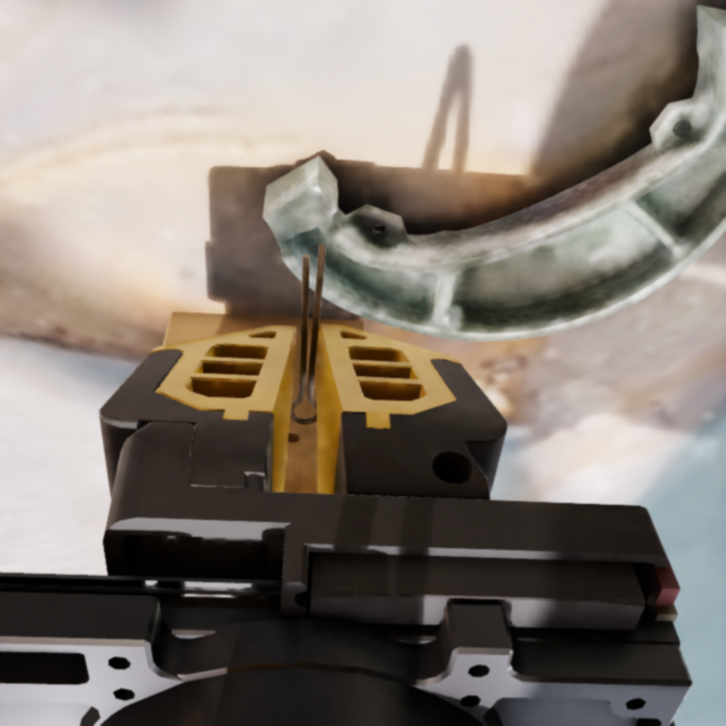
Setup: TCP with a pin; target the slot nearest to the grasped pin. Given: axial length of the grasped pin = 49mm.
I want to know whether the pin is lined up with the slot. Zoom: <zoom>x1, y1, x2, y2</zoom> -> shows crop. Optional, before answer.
<zoom>210, 280, 390, 460</zoom>
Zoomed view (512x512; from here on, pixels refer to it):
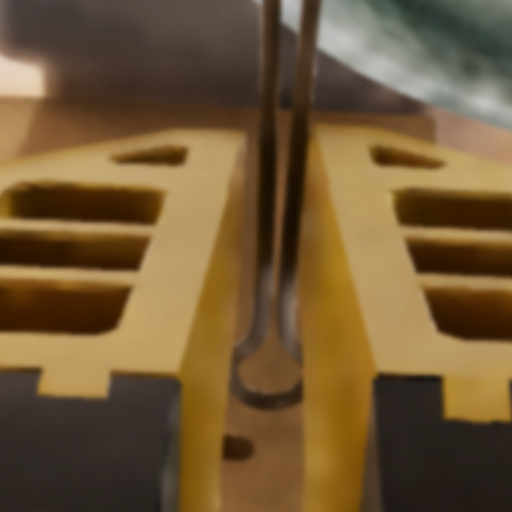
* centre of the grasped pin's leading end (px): (268, 408)
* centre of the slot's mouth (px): (197, 445)
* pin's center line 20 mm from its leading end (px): (278, 220)
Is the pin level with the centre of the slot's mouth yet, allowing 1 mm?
no
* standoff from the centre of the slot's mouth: 4.6 mm
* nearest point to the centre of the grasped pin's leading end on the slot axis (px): (198, 406)
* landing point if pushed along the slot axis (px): (266, 447)
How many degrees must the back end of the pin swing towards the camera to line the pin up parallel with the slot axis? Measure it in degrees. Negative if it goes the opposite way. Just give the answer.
2
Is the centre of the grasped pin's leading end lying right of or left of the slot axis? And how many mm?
5.9 mm right
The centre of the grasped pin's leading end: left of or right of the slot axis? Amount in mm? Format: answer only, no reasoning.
5.9 mm right
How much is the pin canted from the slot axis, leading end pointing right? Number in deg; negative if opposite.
0
